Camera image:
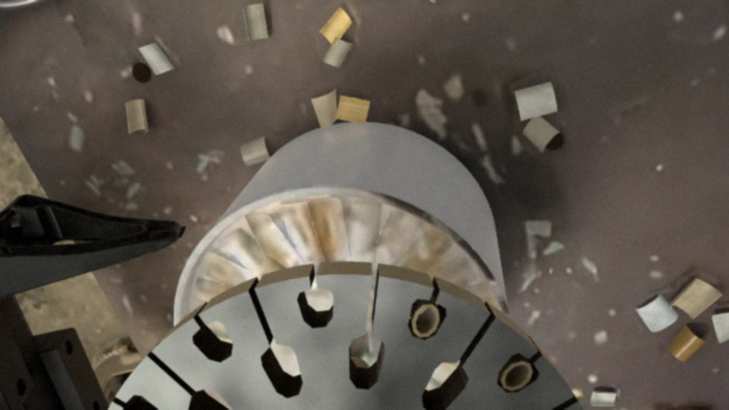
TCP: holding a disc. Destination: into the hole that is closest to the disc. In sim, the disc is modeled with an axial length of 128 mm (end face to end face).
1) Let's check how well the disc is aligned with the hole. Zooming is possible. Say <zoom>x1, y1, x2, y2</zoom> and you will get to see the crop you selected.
<zoom>280, 260, 430, 410</zoom>
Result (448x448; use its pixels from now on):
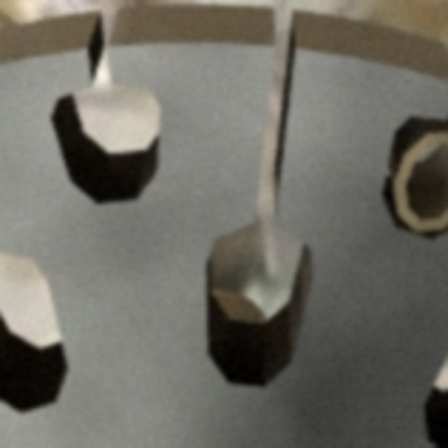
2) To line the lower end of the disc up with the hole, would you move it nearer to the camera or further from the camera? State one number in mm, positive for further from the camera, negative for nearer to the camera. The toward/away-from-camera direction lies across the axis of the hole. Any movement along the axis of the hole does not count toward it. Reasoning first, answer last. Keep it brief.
Leading end at (219, 338), hole at (176, 249)
Gap along the axis ≈ 10.2 mm
Pushed straight in, it lands at (230, 289)
Its miss has a component of 25.2 px further from the camera
Scale that way ≈ 6.27 px/mm
Offset = 25.2 / 6.27 = 4.0 mm
Answer: -4.0
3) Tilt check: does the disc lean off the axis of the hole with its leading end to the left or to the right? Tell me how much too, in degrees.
left, 4°
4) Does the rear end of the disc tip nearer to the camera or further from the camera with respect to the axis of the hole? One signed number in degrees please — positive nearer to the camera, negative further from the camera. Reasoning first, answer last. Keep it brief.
Leading end at (219, 338)
20 mm back along its center line: (216, 410)
If it were straight, that would be at (195, 447)
The difference has a component of 36.3 px nearer to the camera
At about 6.78 px/mm, that's 36.3 / 6.78 = 5.4 mm
Its rear end leans asin(5.4 / 20) = 16° that way, so its leading end points further from the camera
Answer: 16
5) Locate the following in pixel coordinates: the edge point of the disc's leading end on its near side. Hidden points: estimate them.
(230, 290)
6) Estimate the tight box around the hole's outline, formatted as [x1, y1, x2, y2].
[81, 167, 272, 328]
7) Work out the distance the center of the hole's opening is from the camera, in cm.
25.3 cm
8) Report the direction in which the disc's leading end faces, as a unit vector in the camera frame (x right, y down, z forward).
[0.00, -0.15, 0.99]
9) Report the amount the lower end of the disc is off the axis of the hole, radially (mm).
9.1 mm
